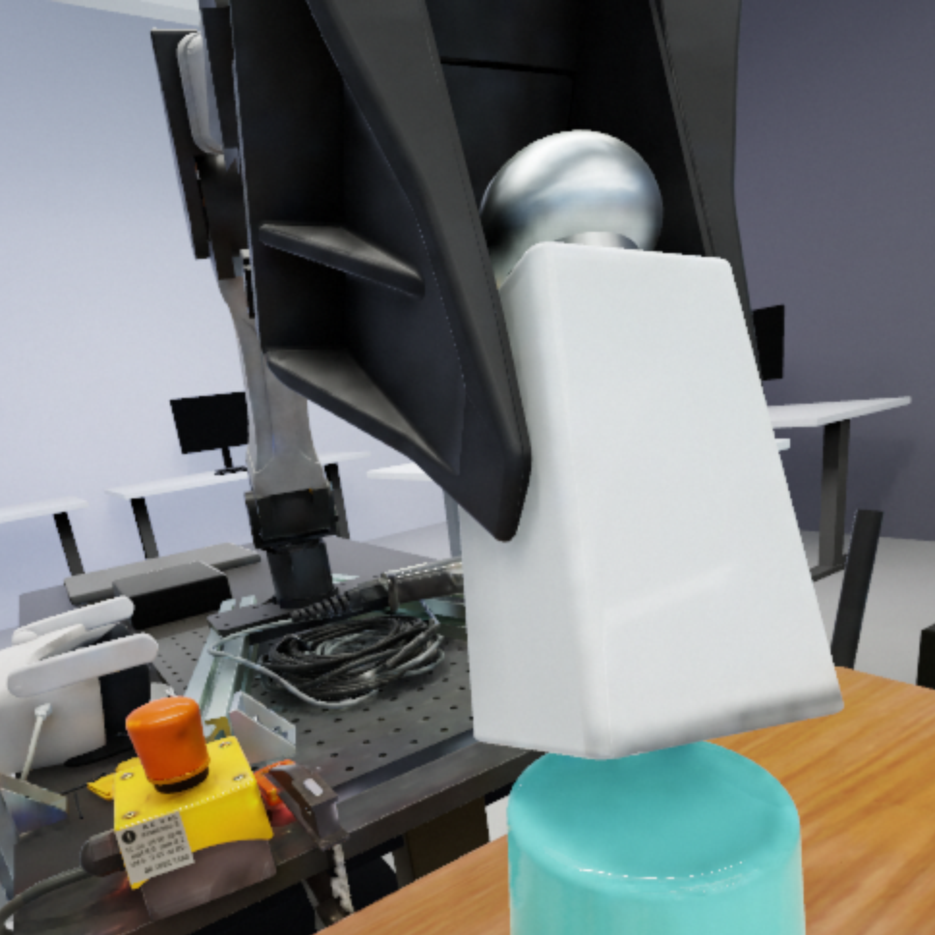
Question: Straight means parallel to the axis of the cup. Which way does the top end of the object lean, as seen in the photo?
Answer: Left
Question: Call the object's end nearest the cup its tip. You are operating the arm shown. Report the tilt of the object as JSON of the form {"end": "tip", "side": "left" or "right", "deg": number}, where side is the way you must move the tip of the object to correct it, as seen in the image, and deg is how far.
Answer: {"end": "tip", "side": "left", "deg": 6.1}
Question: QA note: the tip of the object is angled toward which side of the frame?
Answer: Right
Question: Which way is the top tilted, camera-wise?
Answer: Away from the camera.
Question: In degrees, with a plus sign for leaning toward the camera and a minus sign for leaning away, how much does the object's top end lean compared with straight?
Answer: -20.7°
